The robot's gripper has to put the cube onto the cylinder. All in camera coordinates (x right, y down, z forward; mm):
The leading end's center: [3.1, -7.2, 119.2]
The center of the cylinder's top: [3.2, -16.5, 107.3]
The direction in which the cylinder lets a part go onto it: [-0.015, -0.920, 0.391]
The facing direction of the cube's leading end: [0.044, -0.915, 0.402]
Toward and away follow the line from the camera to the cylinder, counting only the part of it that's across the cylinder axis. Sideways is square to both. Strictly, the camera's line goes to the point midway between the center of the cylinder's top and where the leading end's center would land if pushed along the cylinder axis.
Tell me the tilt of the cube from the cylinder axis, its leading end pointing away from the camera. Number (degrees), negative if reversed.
1
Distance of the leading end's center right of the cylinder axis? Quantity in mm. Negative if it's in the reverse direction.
-1
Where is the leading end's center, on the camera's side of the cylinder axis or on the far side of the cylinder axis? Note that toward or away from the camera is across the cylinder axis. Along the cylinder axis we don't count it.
Far side
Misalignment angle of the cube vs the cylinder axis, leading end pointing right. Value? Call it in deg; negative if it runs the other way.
3
